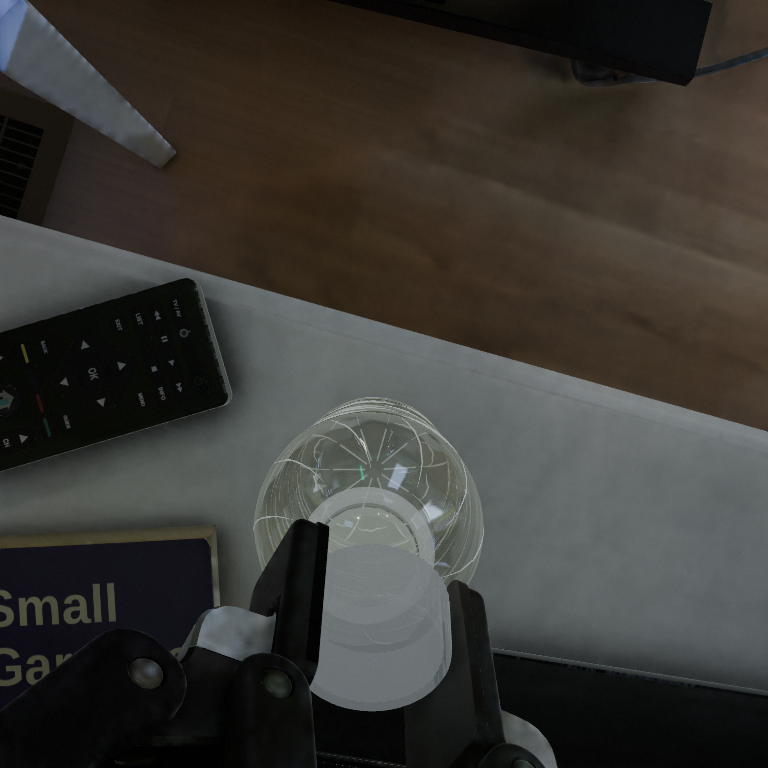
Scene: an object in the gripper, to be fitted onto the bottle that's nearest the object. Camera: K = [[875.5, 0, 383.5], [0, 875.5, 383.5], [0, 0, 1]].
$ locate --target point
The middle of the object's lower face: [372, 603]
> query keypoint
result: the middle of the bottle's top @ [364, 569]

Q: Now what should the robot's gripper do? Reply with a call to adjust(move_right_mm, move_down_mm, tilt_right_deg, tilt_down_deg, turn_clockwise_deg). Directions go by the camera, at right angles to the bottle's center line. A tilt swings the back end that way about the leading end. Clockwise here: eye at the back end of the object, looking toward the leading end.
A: adjust(-1.9, -0.7, 0, -28, 0)
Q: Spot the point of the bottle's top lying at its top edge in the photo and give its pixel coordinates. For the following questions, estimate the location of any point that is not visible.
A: [364, 514]
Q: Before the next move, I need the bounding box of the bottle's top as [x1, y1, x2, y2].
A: [309, 515, 419, 624]
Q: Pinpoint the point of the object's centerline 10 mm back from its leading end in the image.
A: [371, 643]
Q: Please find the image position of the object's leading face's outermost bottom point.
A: [372, 659]
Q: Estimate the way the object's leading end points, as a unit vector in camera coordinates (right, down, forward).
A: [0.01, -0.48, 0.88]
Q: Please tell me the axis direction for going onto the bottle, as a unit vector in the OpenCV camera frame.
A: [0.00, -0.02, 1.00]
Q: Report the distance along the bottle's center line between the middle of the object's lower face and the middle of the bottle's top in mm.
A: Hard to tell when looking along the axis: roughly 19 to 39 mm. A look from the side would help.
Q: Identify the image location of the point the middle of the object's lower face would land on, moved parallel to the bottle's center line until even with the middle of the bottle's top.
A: [373, 573]
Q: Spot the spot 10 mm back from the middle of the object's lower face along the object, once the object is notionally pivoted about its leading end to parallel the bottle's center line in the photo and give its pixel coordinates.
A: [371, 618]
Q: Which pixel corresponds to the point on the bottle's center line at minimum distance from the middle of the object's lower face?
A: [361, 600]
